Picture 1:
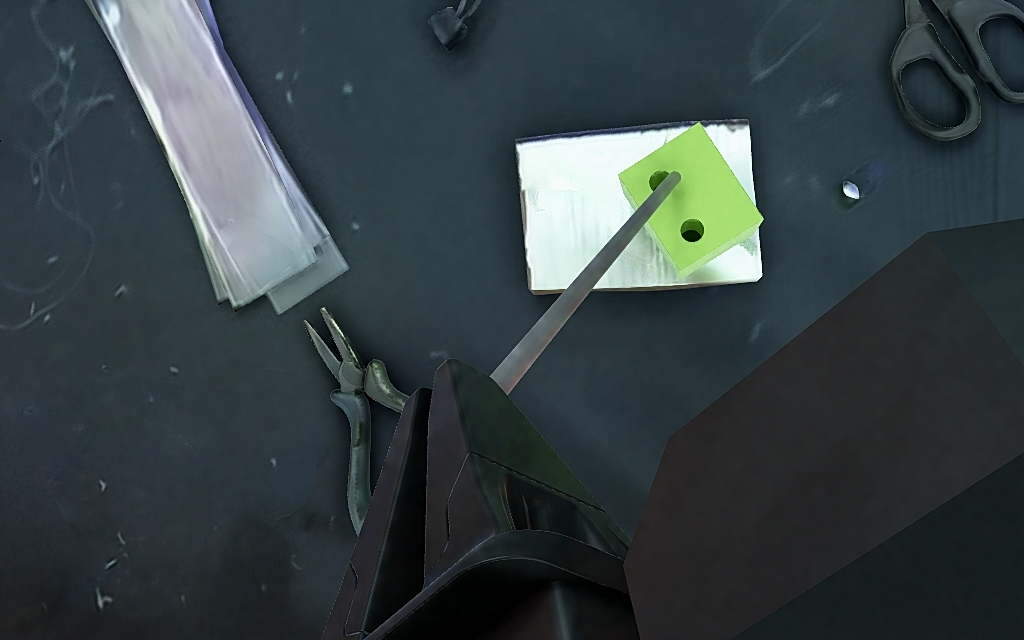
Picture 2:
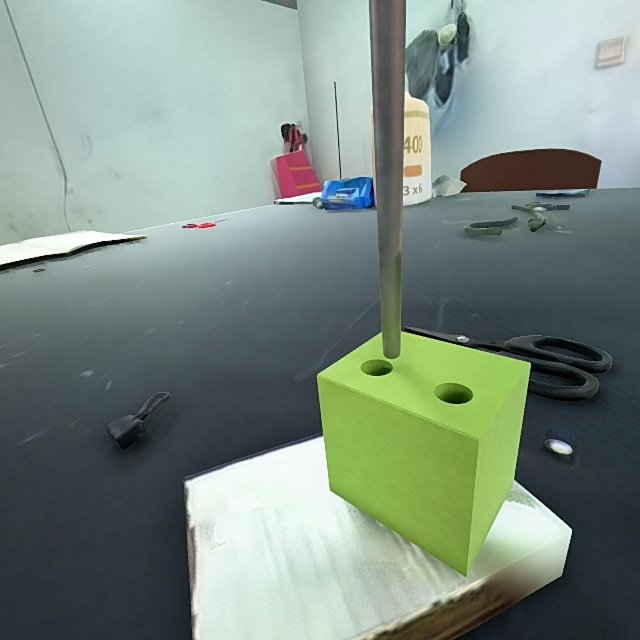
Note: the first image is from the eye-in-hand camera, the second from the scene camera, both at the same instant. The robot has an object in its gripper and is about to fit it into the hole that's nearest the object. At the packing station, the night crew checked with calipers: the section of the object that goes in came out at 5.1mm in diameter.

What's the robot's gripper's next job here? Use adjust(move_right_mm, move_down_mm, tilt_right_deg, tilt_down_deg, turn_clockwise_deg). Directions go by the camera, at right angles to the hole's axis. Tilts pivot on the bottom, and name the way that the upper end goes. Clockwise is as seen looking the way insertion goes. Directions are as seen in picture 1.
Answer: adjust(-5.2, 1.1, 10, -22, 0)

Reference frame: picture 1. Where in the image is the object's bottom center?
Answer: (674, 177)

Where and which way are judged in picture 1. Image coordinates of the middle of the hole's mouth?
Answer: (661, 182)

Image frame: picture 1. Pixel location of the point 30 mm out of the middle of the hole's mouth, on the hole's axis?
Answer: (660, 166)

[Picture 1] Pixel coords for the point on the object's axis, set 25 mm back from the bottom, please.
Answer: (663, 191)

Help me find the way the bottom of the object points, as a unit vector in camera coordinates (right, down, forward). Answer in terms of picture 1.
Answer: [0.32, -0.33, 0.89]

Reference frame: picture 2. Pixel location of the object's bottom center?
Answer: (391, 352)

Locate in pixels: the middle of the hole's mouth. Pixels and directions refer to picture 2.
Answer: (376, 367)

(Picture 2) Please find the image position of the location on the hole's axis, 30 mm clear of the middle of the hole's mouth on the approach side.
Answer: (372, 263)

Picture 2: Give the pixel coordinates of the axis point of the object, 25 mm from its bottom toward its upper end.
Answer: (391, 287)

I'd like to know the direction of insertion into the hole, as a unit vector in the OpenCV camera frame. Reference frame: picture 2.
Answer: [0.09, 0.92, 0.39]

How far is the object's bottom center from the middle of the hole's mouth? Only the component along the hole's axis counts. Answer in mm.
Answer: 3.0 mm

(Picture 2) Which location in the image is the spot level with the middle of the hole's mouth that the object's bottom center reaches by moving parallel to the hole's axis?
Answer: (391, 361)

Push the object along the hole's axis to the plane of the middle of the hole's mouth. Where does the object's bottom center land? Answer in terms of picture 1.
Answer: (674, 179)

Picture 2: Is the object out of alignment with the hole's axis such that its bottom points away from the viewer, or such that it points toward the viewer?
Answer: Away

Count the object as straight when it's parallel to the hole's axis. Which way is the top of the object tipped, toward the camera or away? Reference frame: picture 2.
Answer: toward
